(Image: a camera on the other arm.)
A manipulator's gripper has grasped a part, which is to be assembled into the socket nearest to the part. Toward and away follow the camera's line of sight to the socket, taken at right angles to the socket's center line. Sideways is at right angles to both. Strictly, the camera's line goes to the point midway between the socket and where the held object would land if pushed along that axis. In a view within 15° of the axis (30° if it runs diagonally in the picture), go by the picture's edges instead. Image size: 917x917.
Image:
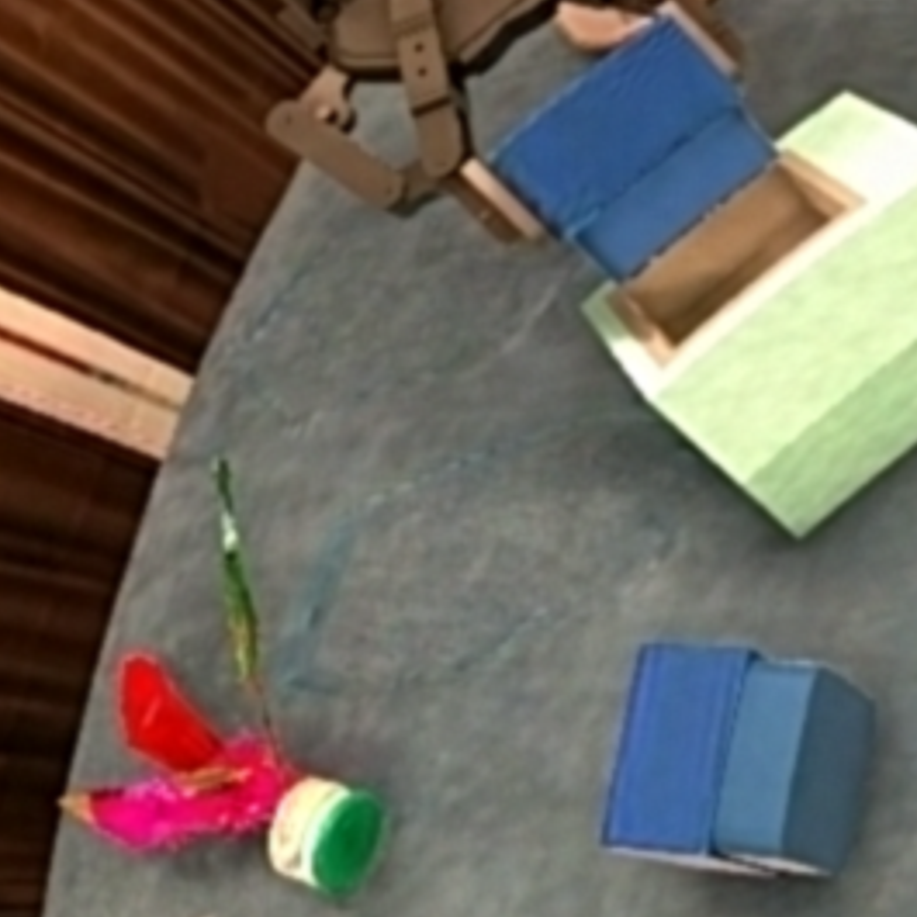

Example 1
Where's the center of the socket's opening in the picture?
(725, 249)
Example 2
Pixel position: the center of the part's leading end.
(694, 219)
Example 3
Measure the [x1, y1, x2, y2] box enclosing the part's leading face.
[616, 152, 786, 287]
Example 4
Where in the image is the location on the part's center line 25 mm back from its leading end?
(644, 166)
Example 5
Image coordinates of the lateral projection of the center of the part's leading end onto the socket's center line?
(699, 220)
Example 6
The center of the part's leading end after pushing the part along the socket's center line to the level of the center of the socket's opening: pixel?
(721, 248)
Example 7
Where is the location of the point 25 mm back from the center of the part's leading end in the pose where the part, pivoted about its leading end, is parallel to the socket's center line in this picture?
(648, 169)
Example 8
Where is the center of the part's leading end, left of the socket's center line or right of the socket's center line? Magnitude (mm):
1 mm left
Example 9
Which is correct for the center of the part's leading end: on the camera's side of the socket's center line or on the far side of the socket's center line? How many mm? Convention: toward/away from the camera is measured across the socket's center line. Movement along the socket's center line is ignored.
Unclear from this view: probably between 7 mm to the camera's side and 5 mm to the far side. A closer look or another angle would help.
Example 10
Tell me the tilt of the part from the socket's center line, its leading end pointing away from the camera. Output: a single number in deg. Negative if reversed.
-21.4
